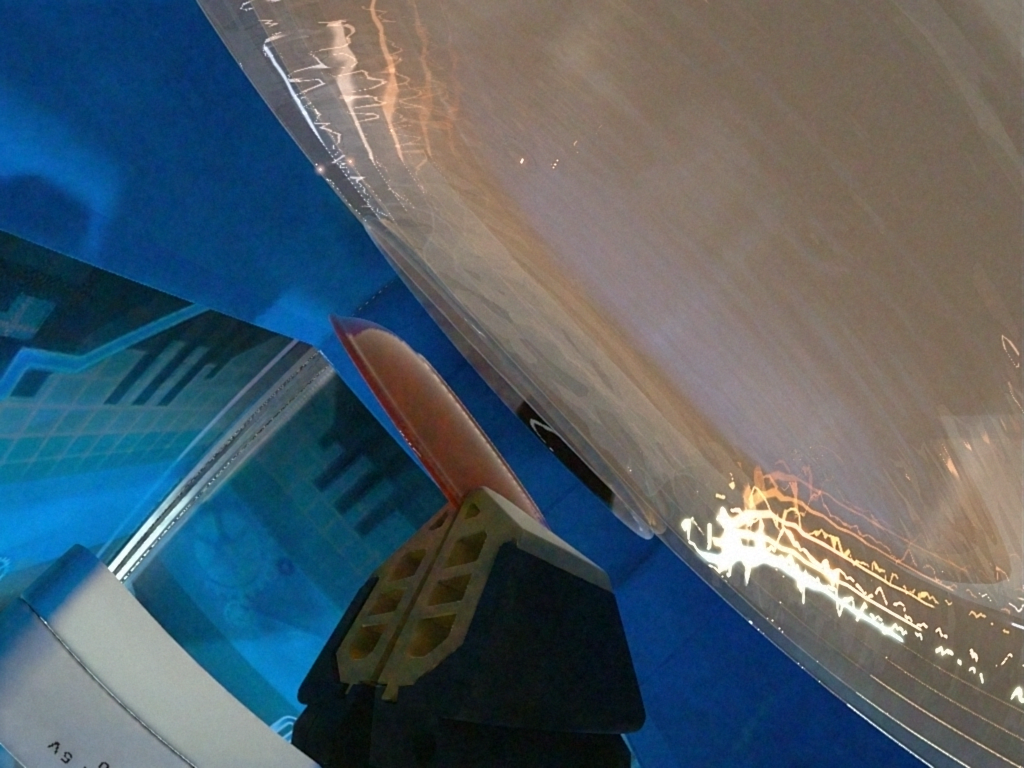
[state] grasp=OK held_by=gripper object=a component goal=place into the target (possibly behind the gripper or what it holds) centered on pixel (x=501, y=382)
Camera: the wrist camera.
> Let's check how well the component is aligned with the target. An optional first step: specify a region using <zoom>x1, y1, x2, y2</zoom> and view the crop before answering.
<zoom>290, 200, 800, 710</zoom>
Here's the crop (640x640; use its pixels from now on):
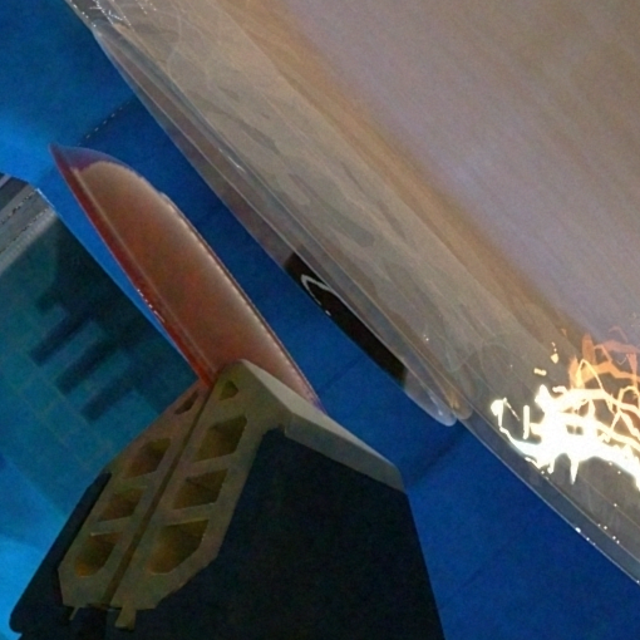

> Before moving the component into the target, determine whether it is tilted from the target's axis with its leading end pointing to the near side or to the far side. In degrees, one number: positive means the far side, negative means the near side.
6

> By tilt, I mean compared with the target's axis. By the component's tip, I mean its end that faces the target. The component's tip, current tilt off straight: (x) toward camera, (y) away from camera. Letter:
y

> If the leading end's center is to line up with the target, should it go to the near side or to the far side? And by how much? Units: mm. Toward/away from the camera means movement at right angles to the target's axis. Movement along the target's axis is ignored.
Unclear from this view: probably between 20.0 mm to the near side and 1.0 mm to the far side. A closer look or another angle would help.

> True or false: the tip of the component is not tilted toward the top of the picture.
True

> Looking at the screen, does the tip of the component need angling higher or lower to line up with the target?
Higher
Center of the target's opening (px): [265, 228]
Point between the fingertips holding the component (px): [254, 364]
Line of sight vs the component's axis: 86°
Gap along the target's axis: 21.4 mm
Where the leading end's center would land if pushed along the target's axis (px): [291, 262]
